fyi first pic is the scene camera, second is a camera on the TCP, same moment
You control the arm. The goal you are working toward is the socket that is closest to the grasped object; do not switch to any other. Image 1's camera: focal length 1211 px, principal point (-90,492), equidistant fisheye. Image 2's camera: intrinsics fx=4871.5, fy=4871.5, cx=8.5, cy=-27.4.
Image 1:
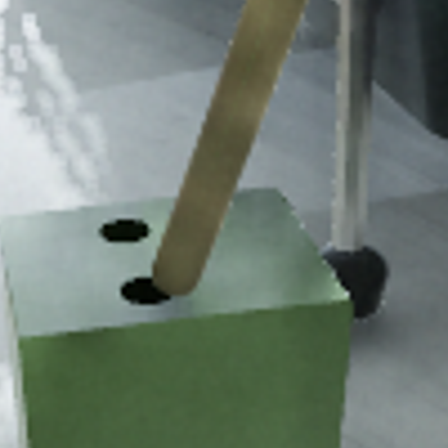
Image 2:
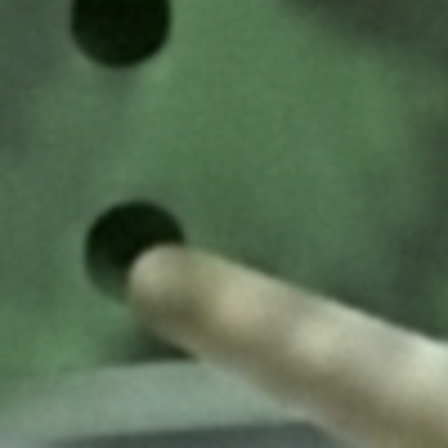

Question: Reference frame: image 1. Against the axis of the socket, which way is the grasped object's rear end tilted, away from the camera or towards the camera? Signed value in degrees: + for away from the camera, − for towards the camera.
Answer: -8

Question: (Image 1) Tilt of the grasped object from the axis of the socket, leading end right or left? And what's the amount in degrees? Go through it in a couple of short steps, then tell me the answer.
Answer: Leading end at (171,285)
20 mm back along its center line: (224,144)
If it were straight, that would be at (166,126)
The difference has a component of 57.0 px right
At about 9.34 px/mm, that's 57.0 / 9.34 = 6.1 mm
Its rear end leans asin(6.1 / 20) = 18° that way, so its leading end points left
=> 18 deg left

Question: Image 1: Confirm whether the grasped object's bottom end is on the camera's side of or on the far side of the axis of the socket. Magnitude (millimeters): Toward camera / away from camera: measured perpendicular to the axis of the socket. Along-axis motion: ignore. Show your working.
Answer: Image 1: leading end at (171,285), socket at (147,290)
Image 2: leading end at (169,289), socket at (135,253)
Let g be the gap along the axis, d the offset away from image 1's camera, and s the offset to the right in image 1
s ≈ 2.8 mm
In image 1 it looks 0.5 mm out along the axis: 0.86 g + 0.52 d - 0.01 s = 0.5
In image 2 it looks 0.7 mm across the axis (down is positive): -0.89 d - 0.46 s = 0.7
Solving: g = 2.0 mm, d = -2.2 mm
=> 2.2 mm to the camera's side
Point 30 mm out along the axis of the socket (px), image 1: (135,50)
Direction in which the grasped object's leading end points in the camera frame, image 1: [-0.15, 0.64, 0.76]
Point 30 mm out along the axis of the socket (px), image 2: (43,190)
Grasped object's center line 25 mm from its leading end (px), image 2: (223,312)
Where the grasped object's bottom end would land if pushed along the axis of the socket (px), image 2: (174,292)
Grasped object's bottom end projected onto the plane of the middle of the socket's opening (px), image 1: (171,299)
